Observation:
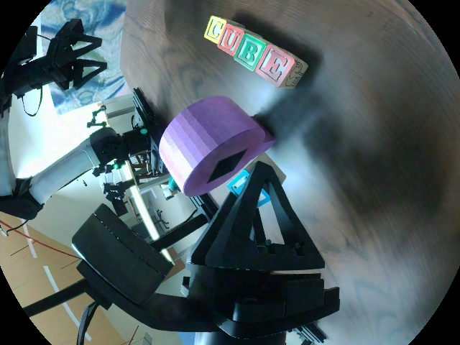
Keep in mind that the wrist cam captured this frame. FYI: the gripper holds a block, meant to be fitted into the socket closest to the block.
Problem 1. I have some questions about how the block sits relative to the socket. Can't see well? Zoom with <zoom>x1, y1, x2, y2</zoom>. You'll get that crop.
<zoom>160, 90, 280, 210</zoom>
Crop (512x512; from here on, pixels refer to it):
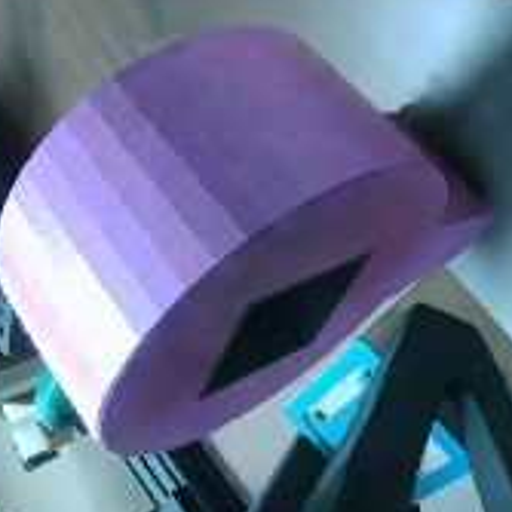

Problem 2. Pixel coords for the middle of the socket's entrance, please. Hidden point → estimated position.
(284, 326)

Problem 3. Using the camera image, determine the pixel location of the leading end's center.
(360, 335)

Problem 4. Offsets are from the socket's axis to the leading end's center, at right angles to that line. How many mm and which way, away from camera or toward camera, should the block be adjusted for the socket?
5.5 mm away from the camera.

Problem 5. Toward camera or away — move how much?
5.5 mm away from the camera.

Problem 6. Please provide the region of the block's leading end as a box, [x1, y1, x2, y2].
[279, 259, 440, 410]

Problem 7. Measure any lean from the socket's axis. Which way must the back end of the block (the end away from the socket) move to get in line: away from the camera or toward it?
Toward it

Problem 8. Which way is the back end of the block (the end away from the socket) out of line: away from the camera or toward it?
Away from the camera

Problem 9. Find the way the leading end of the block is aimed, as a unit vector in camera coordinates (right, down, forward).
[-0.68, -0.73, 0.05]

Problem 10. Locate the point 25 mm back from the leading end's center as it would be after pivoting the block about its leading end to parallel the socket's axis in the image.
(443, 437)

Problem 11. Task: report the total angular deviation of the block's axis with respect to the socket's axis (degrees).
13 degrees
